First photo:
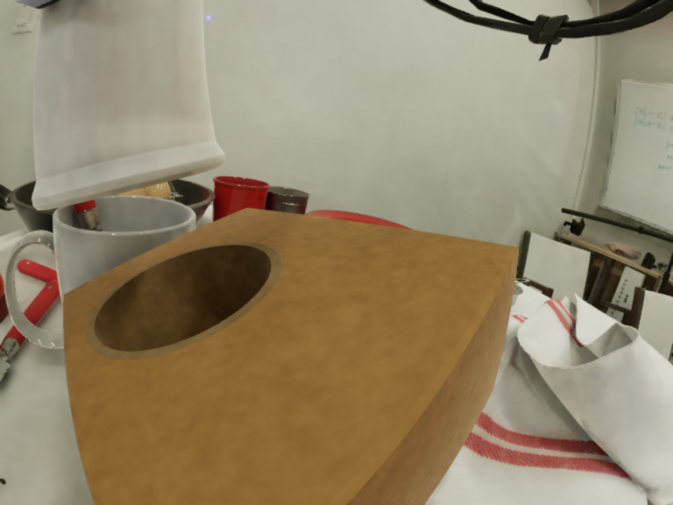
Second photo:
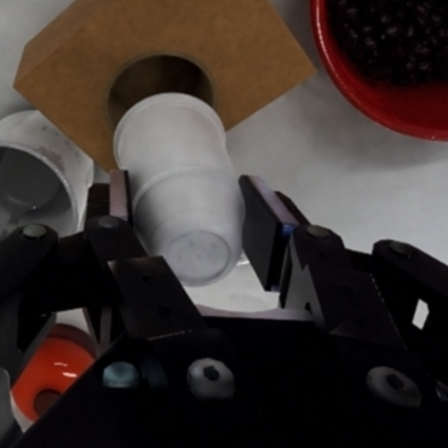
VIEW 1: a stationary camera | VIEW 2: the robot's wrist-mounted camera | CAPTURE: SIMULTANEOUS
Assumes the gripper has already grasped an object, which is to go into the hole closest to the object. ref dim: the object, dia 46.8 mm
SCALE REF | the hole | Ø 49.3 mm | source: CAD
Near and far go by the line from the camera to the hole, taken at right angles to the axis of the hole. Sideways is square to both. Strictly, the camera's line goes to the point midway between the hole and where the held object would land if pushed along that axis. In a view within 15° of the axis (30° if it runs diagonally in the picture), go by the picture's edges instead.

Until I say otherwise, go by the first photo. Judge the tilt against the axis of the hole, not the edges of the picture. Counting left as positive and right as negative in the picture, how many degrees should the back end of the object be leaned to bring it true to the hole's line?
7°
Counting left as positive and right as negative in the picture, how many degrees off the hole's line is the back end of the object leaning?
-7°
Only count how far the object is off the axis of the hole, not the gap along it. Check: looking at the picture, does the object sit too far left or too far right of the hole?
Too far left
